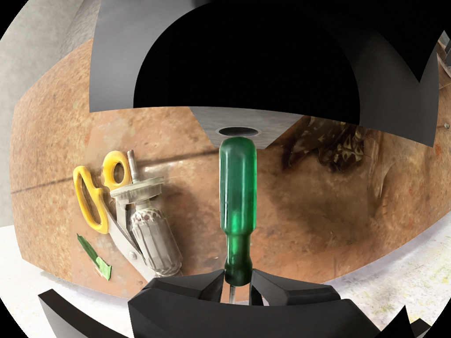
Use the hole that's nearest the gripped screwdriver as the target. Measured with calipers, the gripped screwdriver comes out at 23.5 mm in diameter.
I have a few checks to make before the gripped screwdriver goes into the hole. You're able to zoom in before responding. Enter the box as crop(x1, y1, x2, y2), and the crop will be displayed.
crop(170, 90, 350, 270)
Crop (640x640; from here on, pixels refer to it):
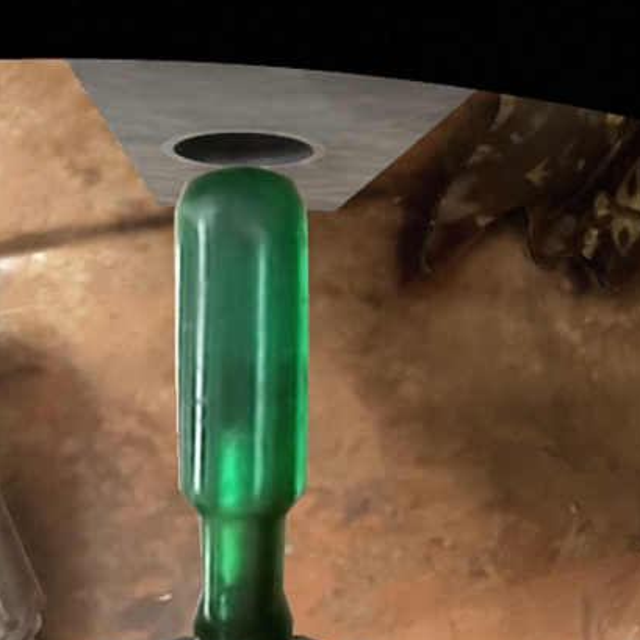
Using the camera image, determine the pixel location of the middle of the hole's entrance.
[243, 151]
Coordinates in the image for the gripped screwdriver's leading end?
[240, 168]
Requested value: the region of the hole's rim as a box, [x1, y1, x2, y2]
[172, 132, 314, 166]
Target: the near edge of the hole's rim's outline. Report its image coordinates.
[243, 132]
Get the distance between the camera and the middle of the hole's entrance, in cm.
11.9 cm
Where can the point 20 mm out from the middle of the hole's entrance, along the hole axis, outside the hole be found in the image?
[241, 258]
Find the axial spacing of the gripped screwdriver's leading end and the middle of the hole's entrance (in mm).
4.0
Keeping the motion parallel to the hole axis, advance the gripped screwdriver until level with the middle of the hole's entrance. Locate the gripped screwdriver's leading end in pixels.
[240, 147]
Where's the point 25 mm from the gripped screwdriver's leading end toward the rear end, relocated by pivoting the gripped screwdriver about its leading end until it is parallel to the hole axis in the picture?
[237, 307]
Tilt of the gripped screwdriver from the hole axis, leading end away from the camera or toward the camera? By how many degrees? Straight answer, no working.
1 degree away
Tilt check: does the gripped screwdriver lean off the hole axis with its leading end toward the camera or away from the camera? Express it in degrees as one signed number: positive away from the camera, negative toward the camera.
1
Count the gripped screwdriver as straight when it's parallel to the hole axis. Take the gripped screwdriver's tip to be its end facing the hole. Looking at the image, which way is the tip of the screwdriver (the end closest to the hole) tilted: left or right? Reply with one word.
left
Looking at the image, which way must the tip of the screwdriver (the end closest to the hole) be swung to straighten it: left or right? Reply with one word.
right
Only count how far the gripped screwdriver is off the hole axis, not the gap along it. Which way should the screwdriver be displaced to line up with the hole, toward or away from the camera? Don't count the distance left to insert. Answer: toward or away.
away
